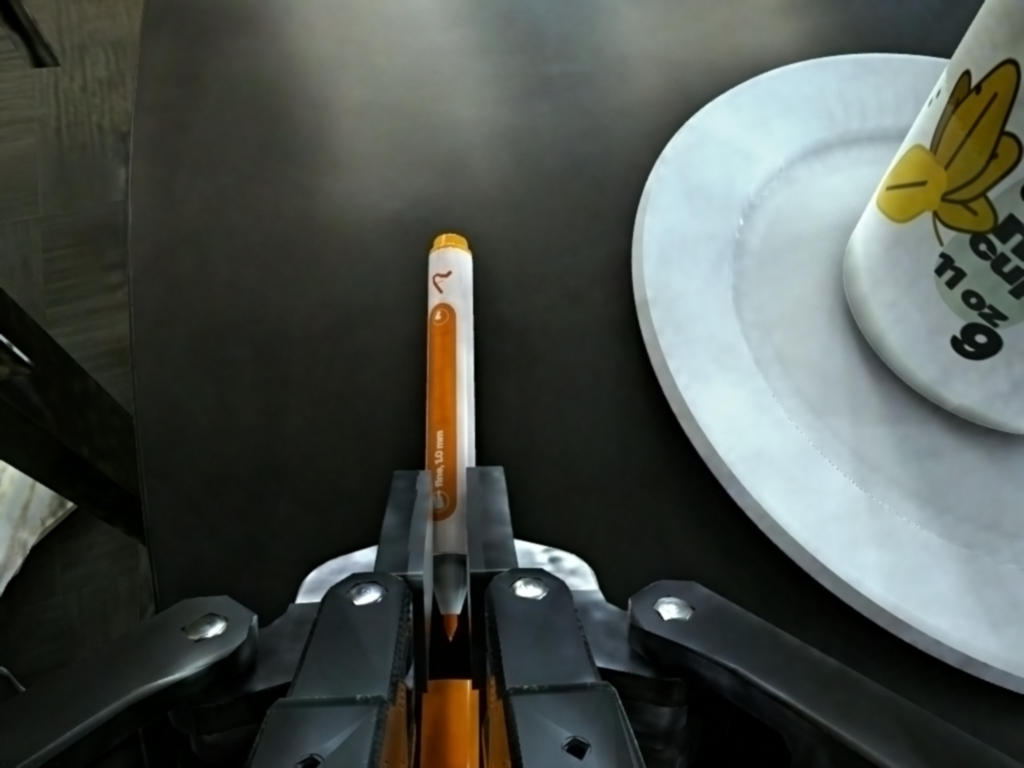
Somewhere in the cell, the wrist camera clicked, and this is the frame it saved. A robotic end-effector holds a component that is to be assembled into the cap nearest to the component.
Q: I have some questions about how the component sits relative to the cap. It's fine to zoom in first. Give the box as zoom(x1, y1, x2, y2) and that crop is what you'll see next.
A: zoom(310, 480, 540, 710)
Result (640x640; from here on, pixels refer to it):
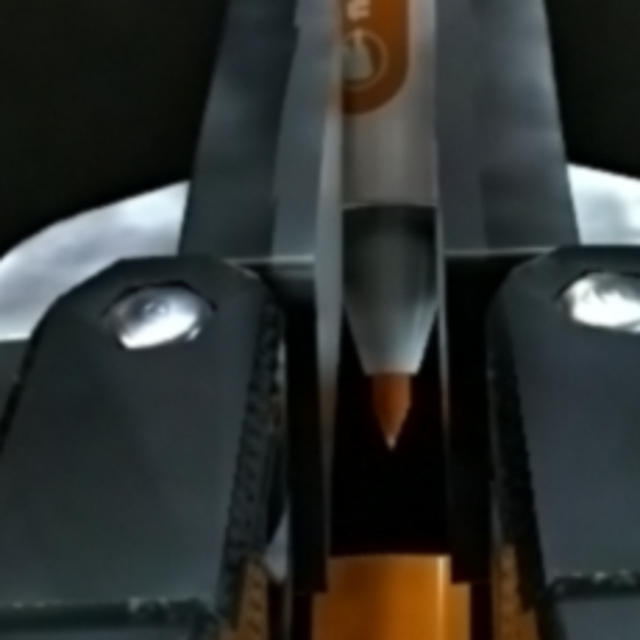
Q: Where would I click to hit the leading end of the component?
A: (391, 450)
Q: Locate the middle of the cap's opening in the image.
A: (392, 560)
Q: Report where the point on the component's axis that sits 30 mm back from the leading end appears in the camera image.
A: (390, 21)
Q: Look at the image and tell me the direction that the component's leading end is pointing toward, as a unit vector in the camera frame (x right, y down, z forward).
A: [0.04, 0.92, -0.38]
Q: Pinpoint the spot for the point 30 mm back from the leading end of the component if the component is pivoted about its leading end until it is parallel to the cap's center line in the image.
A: (397, 31)
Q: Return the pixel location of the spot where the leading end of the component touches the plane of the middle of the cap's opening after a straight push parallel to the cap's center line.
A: (389, 561)
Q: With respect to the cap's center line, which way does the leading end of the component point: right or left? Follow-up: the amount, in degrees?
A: Right, 1°
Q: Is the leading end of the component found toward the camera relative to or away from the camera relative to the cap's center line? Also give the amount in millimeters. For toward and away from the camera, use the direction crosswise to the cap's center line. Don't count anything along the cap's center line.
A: Can't tell exactly from this view: probably between 7.0 mm toward and 4.0 mm away. I'd look again from closer, or from another side.
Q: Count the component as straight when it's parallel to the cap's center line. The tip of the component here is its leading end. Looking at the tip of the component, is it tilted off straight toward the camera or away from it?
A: Away
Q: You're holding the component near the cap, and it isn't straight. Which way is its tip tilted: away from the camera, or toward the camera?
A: away
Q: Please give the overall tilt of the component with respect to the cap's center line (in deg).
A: 5°
